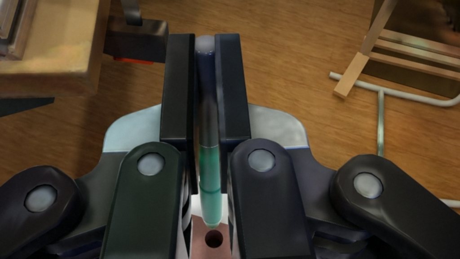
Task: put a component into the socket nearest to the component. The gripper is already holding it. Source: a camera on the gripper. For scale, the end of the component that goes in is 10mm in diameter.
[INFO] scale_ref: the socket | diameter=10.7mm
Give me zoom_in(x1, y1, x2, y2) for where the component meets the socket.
zoom_in(150, 159, 250, 259)
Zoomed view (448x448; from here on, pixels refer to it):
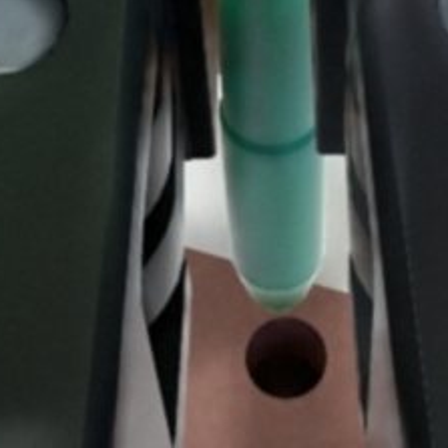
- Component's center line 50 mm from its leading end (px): [270, 61]
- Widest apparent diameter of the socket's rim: 83 px
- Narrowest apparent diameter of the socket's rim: 81 px
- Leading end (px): [279, 302]
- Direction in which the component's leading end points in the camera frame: [-0.02, 0.62, 0.78]
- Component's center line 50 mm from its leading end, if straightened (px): [288, 119]
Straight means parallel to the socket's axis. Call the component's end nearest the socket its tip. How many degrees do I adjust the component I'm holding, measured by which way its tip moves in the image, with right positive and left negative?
-2°
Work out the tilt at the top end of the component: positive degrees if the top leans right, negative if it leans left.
-2°
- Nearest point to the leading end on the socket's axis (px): [291, 268]
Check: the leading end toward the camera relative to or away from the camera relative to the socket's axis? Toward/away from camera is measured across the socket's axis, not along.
Toward
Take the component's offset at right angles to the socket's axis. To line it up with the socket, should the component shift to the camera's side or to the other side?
the other side
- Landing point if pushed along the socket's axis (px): [275, 387]
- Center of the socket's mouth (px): [286, 357]
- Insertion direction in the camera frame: [-0.05, 0.53, 0.85]
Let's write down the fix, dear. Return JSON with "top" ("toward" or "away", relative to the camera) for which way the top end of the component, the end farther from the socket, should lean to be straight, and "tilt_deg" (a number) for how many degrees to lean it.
{"top": "toward", "tilt_deg": 6}
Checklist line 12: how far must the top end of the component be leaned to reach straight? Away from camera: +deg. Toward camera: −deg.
-6°
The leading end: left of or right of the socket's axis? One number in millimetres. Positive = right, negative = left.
-1.2
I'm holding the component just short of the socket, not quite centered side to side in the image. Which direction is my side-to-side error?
Leftward.
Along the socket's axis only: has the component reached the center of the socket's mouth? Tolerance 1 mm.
No
